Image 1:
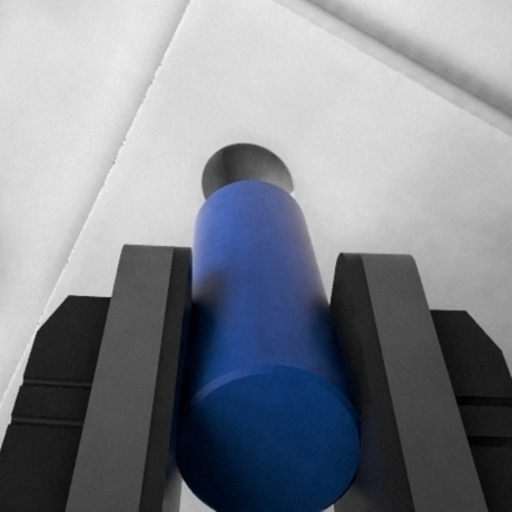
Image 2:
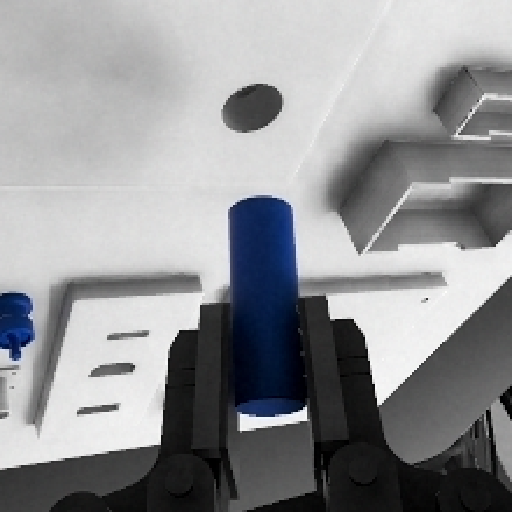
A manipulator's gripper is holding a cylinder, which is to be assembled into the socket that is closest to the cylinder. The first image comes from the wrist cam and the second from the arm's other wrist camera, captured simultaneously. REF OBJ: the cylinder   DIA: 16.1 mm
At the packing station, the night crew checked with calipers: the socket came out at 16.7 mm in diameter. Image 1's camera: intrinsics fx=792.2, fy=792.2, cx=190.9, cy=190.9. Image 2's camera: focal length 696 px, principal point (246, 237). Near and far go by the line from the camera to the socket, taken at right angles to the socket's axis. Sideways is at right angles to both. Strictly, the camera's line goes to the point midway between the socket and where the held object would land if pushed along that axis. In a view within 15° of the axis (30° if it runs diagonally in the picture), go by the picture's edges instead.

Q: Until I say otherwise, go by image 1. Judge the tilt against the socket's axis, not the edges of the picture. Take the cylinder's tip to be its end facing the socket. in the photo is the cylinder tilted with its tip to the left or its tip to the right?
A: left

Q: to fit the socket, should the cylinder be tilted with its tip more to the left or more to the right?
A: right

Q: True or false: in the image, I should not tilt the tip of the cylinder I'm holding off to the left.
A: True

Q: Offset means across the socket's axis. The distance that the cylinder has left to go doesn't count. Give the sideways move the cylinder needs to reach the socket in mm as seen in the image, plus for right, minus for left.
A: -3.9 mm

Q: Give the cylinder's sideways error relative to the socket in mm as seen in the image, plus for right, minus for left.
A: +3.9 mm

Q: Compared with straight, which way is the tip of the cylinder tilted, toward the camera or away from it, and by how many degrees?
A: Away from the camera, 12°

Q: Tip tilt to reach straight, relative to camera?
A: 12° toward the camera.

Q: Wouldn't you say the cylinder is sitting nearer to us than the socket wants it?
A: Yes
